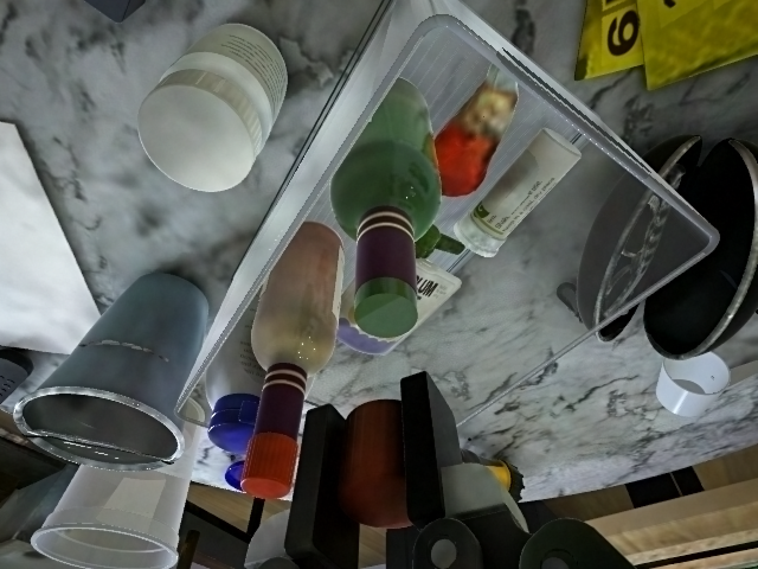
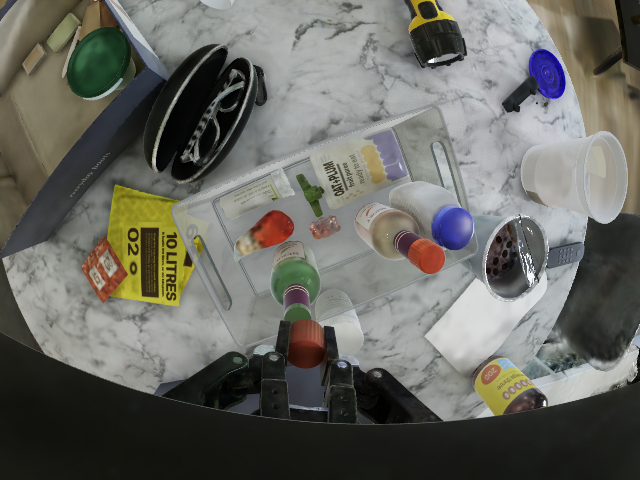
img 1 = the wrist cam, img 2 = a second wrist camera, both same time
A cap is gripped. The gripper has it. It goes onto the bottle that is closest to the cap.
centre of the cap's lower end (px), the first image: (387, 428)
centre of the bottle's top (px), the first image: (386, 316)
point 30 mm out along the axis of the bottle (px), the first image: (386, 396)
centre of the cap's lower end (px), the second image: (305, 333)
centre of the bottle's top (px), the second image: (297, 319)
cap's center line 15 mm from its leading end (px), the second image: (305, 348)
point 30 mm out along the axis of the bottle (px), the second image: (299, 339)
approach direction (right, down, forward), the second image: [-0.10, -0.22, 0.97]
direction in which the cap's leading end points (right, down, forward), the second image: [-0.03, -0.33, 0.94]
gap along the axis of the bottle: 34.9 mm
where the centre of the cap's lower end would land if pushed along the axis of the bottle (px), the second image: (303, 311)
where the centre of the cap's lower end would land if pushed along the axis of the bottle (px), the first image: (387, 333)
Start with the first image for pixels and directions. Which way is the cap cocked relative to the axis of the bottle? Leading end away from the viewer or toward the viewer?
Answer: away
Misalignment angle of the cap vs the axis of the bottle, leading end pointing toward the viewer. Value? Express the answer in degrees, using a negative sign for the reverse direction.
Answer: -8
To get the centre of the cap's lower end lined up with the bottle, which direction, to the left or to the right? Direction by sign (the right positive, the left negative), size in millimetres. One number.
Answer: -0.4
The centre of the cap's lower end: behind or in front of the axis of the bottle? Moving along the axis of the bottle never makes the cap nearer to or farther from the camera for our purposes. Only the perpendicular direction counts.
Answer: behind
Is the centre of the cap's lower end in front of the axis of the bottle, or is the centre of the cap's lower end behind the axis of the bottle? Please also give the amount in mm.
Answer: 7.9 mm behind
